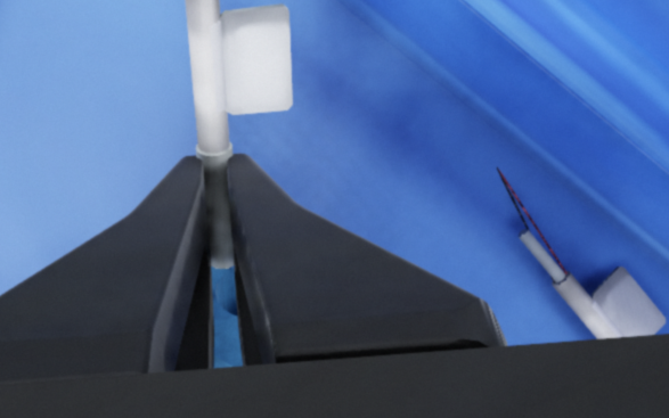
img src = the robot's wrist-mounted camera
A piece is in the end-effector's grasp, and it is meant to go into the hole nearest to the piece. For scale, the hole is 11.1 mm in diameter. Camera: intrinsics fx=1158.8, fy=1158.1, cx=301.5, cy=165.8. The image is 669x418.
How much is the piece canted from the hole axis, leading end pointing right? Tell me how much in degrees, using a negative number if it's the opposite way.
0

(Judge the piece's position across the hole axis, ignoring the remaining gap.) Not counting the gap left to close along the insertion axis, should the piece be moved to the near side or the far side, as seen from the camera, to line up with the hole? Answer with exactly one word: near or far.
far

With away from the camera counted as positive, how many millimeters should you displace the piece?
3.4 mm

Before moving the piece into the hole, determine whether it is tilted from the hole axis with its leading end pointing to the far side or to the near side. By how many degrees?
13 degrees to the near side

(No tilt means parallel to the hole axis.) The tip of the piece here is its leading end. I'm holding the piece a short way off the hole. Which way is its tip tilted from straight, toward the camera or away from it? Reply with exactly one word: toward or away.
toward
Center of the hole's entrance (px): (250, 290)
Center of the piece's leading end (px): (223, 259)
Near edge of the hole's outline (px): (252, 317)
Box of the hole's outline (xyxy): [216, 263, 284, 317]
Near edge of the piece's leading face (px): (223, 270)
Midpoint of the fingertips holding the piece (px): (217, 190)
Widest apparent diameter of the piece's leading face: 34 px
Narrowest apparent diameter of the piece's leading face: 20 px
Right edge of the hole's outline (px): (284, 287)
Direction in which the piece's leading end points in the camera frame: [0.03, 0.85, 0.53]
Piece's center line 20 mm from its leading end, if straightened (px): (215, 165)
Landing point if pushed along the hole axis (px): (226, 308)
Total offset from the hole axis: 5.2 mm
